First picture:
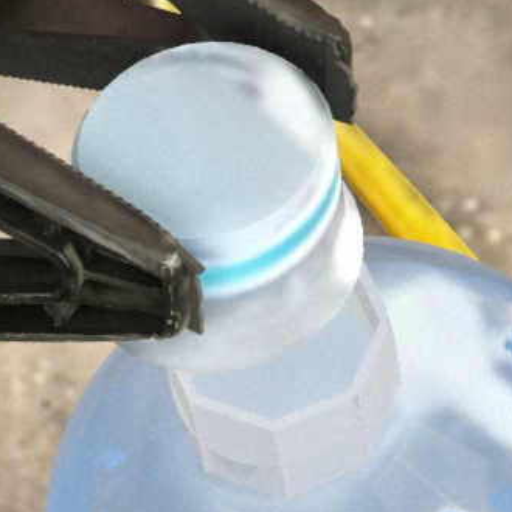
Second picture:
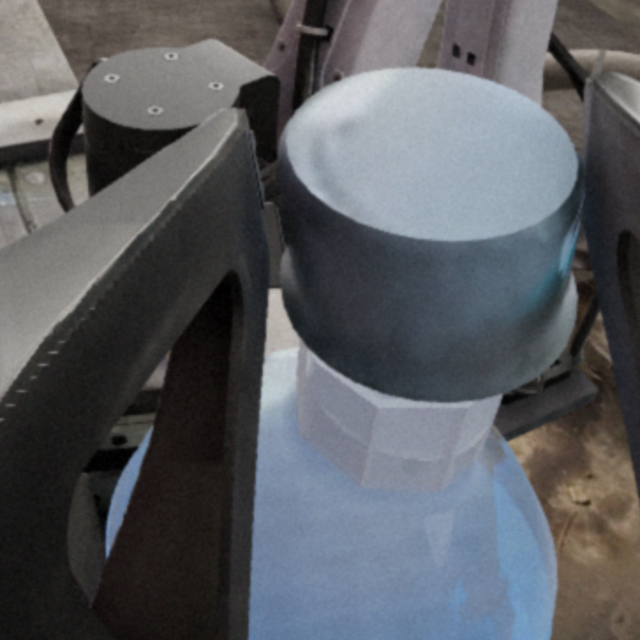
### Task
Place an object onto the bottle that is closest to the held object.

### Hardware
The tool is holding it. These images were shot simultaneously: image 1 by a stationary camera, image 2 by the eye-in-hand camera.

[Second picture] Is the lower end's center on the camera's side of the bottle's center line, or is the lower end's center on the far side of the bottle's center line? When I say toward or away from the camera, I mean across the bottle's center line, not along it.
camera's side
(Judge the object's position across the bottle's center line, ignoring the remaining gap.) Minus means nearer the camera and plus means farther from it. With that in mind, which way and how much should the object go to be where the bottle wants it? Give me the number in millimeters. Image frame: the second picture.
+6.0 mm
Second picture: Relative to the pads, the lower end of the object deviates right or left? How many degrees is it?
left, 7 degrees
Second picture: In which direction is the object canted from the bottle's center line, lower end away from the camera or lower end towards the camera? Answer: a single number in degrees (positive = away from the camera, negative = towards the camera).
+6
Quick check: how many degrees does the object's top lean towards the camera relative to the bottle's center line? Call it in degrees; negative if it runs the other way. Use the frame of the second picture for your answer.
+6
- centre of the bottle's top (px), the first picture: (272, 325)
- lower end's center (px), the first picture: (220, 255)
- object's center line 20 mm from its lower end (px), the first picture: (202, 155)
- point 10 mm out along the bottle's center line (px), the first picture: (265, 288)
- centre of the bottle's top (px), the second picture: (411, 328)
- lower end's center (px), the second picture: (428, 287)
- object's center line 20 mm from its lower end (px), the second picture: (444, 148)
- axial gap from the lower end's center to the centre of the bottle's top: 12.7 mm
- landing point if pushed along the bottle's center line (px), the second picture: (409, 361)
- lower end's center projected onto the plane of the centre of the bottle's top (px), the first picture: (230, 303)
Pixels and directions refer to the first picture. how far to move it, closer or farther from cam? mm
closer, 4.1 mm
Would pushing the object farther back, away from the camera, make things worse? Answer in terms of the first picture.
Yes
